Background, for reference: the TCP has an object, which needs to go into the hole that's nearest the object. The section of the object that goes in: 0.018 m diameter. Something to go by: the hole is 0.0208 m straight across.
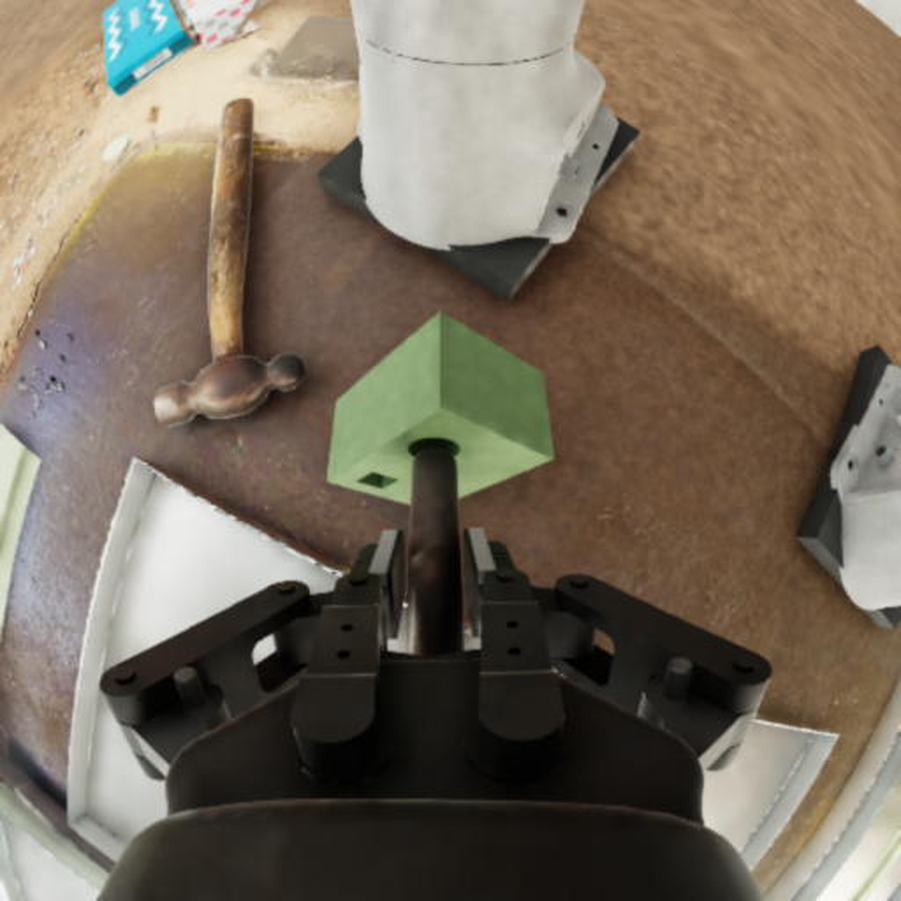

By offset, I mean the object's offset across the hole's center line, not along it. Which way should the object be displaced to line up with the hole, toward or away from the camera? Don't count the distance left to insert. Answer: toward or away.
toward
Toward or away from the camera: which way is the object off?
Away from the camera
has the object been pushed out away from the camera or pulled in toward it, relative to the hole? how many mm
pushed out away from the camera, 3.4 mm
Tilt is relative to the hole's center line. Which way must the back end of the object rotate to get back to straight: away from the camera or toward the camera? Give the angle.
Away from the camera, 12°
